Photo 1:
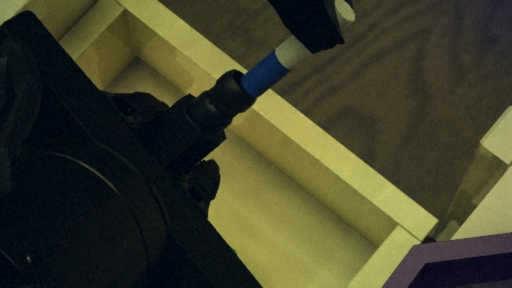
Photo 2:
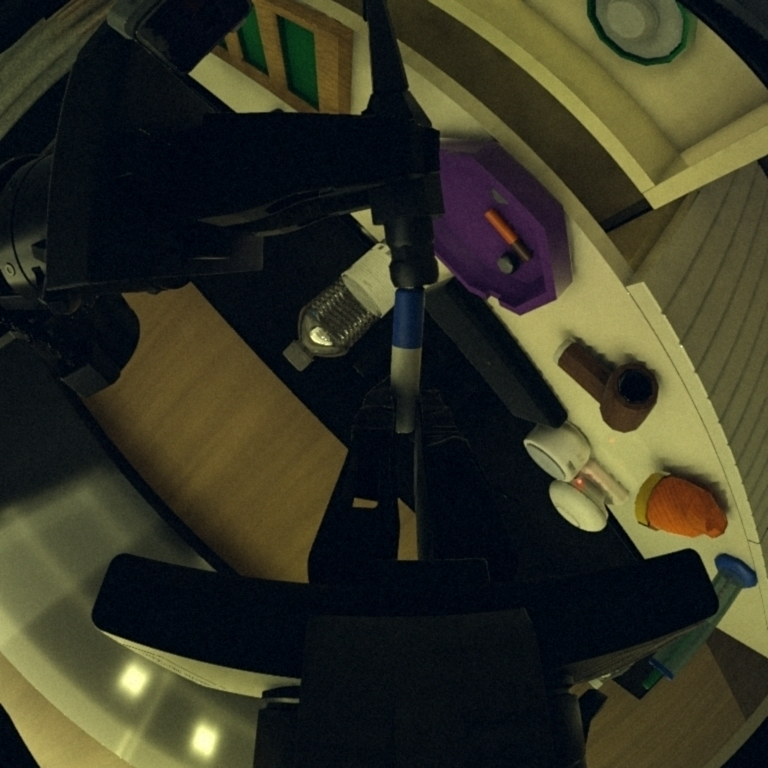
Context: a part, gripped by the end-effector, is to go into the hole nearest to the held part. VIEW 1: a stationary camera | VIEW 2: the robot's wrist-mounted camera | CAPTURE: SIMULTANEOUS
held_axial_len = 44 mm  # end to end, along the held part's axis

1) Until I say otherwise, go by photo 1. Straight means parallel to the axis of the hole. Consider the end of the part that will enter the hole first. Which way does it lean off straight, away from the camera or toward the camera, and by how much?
Away from the camera, 10°

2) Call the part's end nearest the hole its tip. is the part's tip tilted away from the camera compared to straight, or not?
yes

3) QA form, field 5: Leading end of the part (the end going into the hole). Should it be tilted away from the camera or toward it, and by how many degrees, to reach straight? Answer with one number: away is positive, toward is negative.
-10°

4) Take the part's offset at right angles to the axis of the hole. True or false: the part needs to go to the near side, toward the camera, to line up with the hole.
False

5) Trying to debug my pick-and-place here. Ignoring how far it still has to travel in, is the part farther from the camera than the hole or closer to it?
Closer

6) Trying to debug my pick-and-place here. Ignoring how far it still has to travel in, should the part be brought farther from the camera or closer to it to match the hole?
Farther

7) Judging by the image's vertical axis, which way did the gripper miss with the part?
Down

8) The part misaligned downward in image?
Yes

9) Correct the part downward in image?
No
